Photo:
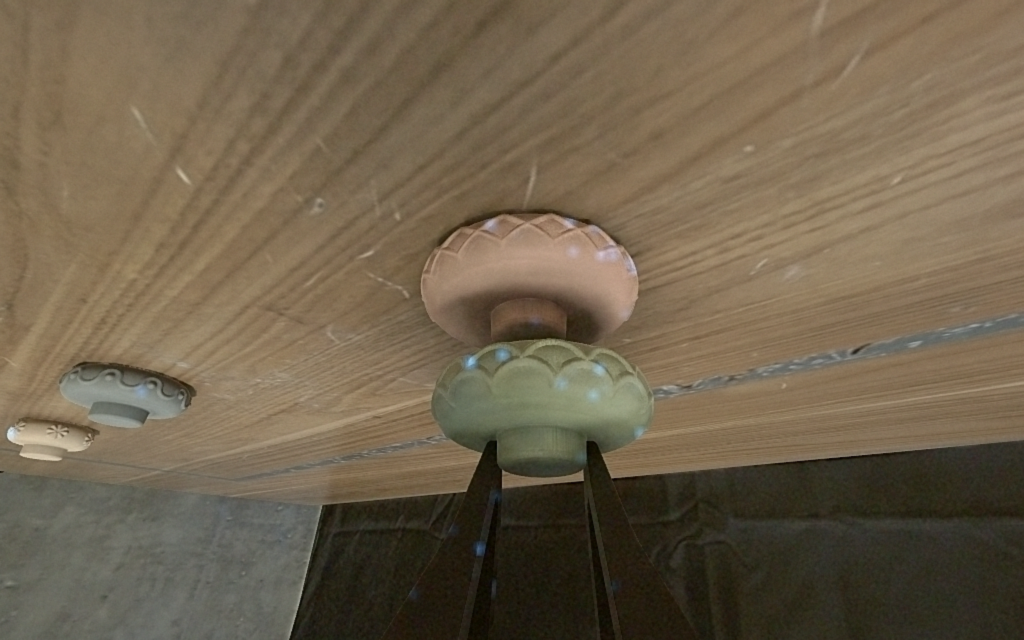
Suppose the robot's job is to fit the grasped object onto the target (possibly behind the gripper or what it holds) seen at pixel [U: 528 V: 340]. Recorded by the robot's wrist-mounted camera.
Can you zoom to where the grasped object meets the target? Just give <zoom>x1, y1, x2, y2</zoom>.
<zoom>380, 260, 660, 540</zoom>
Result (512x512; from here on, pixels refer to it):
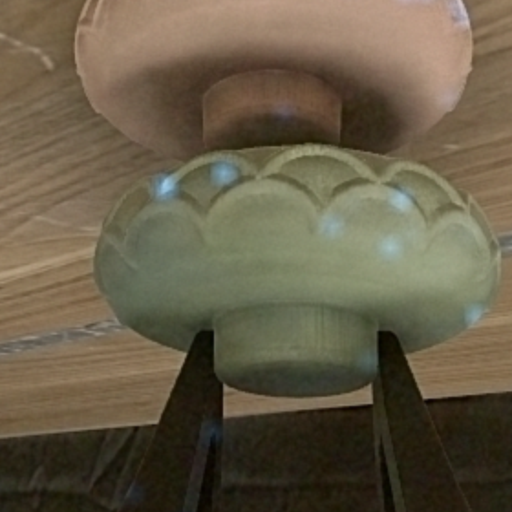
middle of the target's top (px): [271, 147]
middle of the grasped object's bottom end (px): [293, 227]
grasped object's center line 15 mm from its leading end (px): [294, 310]
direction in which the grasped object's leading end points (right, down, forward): [0.03, -0.84, 0.55]
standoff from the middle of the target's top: 16 mm
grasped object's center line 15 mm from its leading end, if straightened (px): [294, 312]
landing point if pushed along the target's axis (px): [292, 145]
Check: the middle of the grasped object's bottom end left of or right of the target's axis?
right
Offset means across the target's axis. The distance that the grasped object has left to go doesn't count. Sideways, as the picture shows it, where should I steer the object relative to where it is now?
Further left
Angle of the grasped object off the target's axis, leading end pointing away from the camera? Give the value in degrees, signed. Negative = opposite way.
3
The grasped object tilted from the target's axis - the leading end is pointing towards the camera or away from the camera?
away
